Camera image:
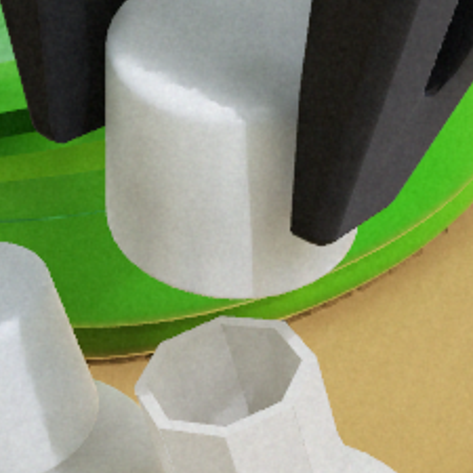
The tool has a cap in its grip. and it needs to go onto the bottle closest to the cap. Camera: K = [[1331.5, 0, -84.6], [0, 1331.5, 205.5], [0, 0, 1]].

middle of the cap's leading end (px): (229, 212)
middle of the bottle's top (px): (222, 373)
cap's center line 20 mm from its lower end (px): (239, 54)
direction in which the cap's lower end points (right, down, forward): [0.11, 0.73, 0.67]
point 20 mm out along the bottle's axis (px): (175, 228)
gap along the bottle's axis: 19.4 mm
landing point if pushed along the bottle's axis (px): (272, 354)
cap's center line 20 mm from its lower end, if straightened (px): (180, 44)
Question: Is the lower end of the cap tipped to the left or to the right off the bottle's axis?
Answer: left
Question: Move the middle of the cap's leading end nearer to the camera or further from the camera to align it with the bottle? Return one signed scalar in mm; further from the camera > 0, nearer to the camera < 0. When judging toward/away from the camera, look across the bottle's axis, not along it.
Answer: -0.9
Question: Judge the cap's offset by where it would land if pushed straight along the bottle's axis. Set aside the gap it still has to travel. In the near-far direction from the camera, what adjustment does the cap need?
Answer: Move it nearer the camera.
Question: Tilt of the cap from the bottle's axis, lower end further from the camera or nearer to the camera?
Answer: further
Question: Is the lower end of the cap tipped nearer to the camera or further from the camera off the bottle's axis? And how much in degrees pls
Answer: further, 12°
